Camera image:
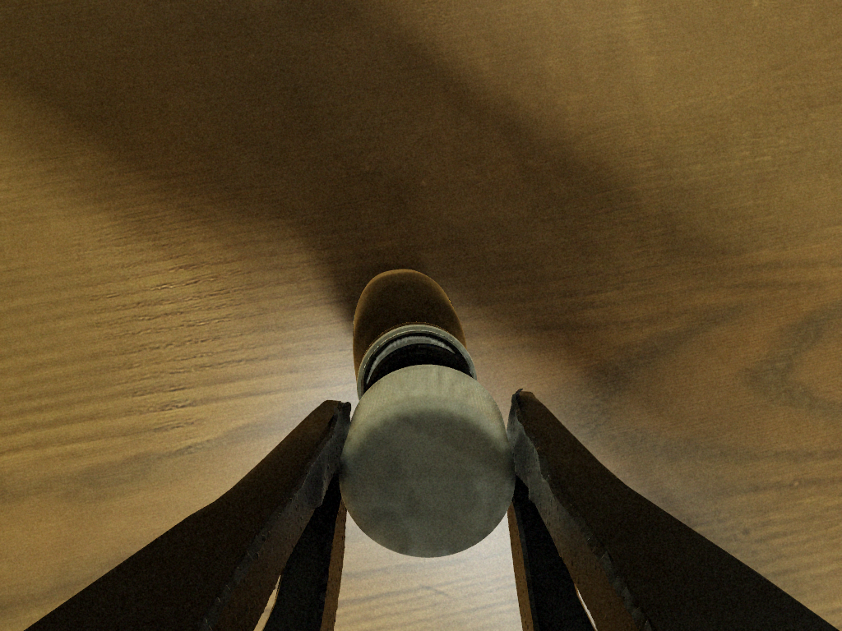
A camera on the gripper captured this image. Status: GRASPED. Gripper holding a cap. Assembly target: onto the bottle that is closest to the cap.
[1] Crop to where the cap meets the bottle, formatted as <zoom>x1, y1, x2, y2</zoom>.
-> <zoom>280, 320, 590, 630</zoom>
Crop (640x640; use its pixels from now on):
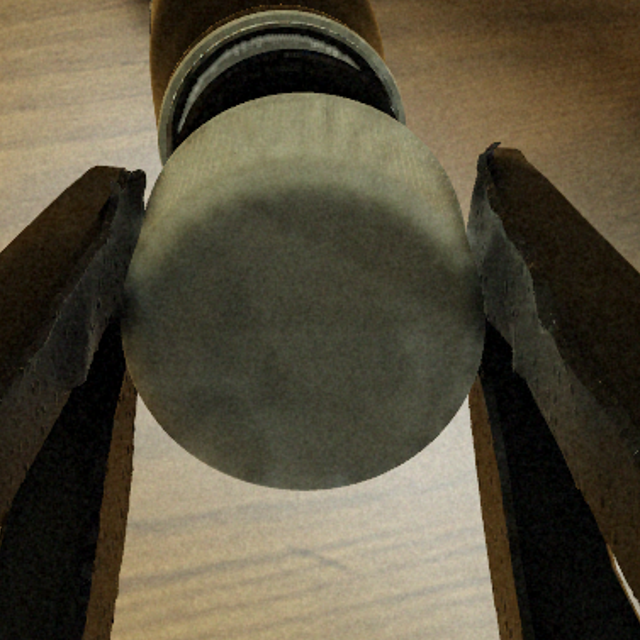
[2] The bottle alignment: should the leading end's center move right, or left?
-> Right
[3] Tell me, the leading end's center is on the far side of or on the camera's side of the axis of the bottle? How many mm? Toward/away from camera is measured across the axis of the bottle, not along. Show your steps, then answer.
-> Leading end at (303, 245), bottle at (291, 163)
Gap along the axis ≈ 14.6 mm
Pushed straight on, it lands at (291, 197)
Its miss has a component of 33.0 px away from the camera
Scale that way ≈ 9.16 px/mm
Offset = 33.0 / 9.16 = 3.6 mm
So: Far side, 3.6 mm
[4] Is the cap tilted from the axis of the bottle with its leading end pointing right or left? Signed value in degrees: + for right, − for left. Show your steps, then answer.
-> Leading end at (303, 245)
10 mm back along its center line: (302, 299)
If it were straight, that would be at (313, 287)
The difference has a component of 13.5 px left
At about 12.13 px/mm, that's 13.5 / 12.13 = 1.1 mm
Its back end leans asin(1.1 / 10) = 6° that way, so its leading end points right
So: +6
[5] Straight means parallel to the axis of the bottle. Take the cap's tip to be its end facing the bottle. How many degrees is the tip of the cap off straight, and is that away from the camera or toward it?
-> 5°, toward the camera
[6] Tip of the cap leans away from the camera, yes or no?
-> No
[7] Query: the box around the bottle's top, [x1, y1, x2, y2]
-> [175, 49, 404, 274]
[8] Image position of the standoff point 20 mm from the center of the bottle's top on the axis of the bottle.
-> (308, 225)
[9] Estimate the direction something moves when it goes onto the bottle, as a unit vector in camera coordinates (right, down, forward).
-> [-0.07, -0.10, 0.99]
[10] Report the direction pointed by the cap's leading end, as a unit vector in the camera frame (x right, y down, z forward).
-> [0.01, -0.21, 0.98]
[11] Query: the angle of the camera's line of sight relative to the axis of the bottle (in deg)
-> 16 deg
